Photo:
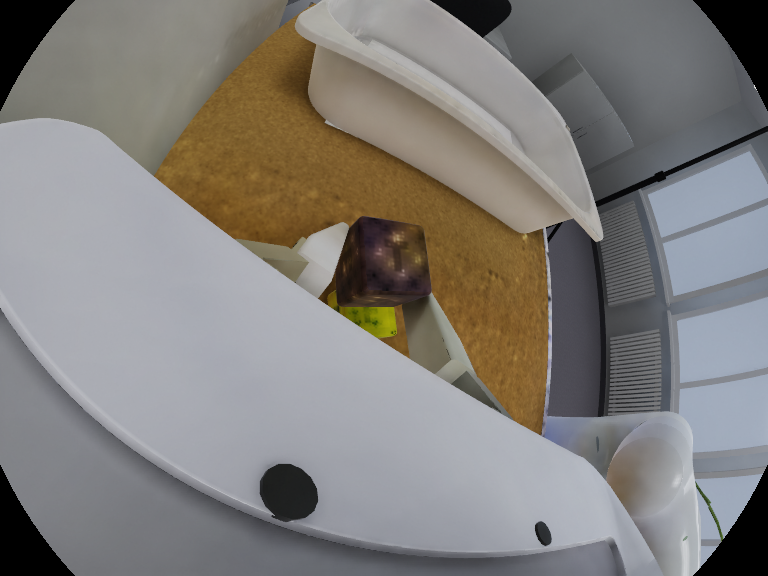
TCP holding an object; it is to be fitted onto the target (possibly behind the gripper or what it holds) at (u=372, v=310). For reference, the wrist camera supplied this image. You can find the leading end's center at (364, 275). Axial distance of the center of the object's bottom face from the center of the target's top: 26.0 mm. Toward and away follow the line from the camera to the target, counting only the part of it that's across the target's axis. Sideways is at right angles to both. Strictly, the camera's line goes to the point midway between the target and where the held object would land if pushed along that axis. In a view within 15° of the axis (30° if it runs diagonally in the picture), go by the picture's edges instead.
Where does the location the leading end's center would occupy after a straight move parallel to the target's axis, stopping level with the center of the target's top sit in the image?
(347, 286)
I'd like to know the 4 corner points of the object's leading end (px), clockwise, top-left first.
(333, 242), (389, 248), (394, 307), (335, 307)
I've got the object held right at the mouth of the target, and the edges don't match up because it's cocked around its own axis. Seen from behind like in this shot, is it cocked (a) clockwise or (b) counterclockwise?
a
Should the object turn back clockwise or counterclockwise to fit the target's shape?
counterclockwise
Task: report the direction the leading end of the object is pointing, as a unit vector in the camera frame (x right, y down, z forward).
[-0.48, 0.22, 0.85]
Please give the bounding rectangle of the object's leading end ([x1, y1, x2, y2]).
[333, 242, 394, 307]
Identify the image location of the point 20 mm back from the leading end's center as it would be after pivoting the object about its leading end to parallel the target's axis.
(381, 265)
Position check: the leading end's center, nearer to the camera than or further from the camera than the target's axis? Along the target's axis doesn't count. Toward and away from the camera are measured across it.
Nearer
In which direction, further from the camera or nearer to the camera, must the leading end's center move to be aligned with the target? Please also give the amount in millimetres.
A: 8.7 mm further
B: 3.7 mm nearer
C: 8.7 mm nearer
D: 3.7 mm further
A
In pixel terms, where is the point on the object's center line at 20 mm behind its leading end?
(381, 265)
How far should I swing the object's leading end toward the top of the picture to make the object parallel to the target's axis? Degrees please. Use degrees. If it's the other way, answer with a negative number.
+0.1
